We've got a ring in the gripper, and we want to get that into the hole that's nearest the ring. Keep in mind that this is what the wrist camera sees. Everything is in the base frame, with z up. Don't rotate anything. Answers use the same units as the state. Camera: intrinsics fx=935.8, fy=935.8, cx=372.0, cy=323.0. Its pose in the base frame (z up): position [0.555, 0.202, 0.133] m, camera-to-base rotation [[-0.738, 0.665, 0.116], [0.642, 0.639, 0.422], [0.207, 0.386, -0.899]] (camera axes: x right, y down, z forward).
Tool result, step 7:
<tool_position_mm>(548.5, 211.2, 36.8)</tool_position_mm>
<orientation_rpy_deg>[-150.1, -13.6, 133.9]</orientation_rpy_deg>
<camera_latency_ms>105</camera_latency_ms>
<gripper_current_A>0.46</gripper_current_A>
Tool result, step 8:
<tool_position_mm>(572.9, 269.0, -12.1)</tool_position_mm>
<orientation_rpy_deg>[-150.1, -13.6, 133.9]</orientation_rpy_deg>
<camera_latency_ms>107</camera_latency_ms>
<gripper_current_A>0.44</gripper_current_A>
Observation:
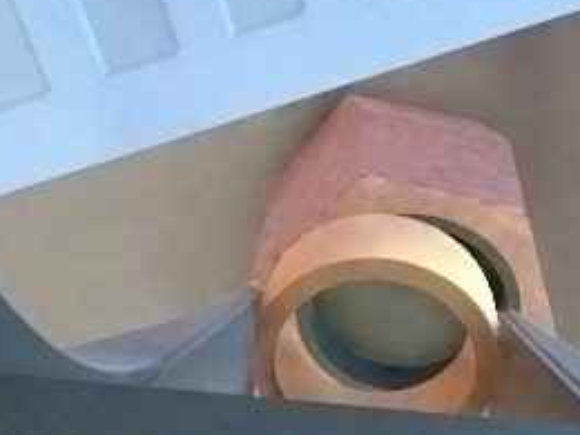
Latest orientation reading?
[-150.1, -13.6, 133.9]
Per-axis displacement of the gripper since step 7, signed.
(24.4, 57.8, -48.9)
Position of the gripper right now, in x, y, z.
(572.9, 269.0, -12.1)
